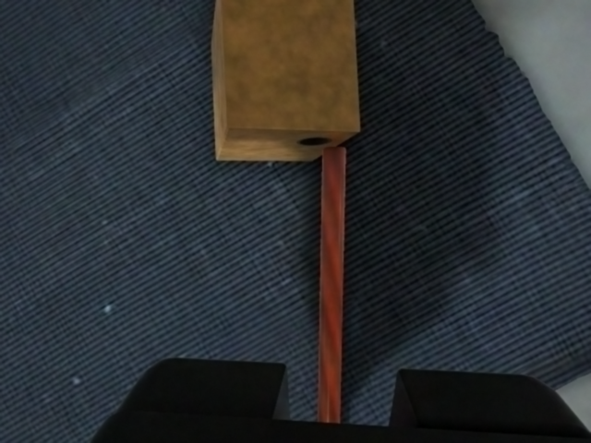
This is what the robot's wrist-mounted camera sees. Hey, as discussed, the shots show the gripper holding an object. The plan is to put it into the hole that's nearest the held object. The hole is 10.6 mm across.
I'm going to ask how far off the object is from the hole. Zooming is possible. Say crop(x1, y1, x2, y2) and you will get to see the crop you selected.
crop(270, 100, 390, 220)
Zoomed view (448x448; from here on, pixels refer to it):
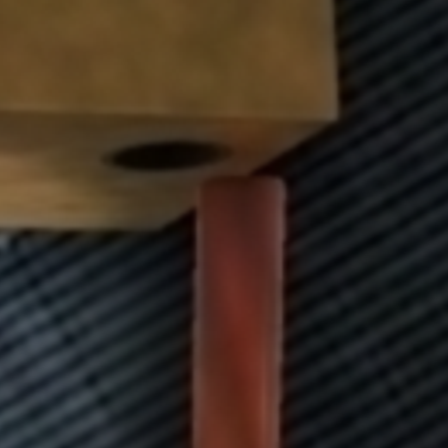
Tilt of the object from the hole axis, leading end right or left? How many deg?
right, 4°
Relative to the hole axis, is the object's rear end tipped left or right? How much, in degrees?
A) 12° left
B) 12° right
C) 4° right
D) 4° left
D
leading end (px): (240,181)
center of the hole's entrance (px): (166,156)
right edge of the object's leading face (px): (284,181)
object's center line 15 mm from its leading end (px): (237,338)
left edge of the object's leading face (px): (197,181)
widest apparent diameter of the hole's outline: 111 px
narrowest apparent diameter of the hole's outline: 26 px
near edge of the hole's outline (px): (164,142)
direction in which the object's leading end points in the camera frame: [0.01, -1.00, -0.06]
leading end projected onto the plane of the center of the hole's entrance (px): (239,153)
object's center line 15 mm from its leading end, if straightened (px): (248,337)
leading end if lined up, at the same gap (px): (168,184)
